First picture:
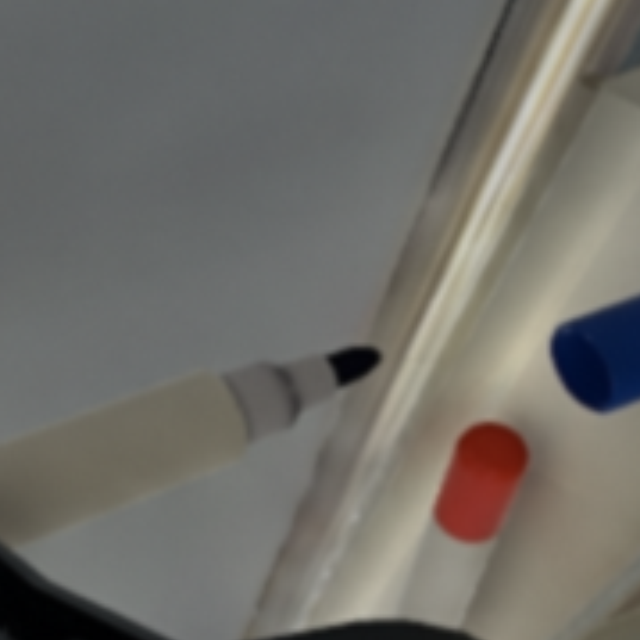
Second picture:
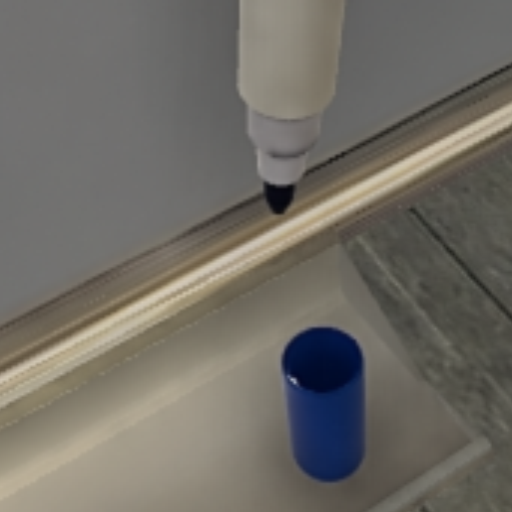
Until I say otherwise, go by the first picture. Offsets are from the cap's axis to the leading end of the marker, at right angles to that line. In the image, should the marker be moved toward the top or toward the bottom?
Bottom

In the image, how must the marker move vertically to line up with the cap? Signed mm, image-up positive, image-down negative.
-10 mm

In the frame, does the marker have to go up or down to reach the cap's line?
It has to go down in the frame.

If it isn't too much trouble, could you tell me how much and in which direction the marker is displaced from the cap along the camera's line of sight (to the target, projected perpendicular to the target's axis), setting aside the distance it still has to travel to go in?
2 mm away from the camera

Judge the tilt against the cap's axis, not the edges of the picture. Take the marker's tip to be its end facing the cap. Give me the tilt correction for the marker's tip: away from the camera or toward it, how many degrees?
Toward the camera, 6°

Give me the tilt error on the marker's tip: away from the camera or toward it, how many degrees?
Away from the camera, 6°

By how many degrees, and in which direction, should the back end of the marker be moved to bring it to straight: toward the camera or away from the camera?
6°, away from the camera
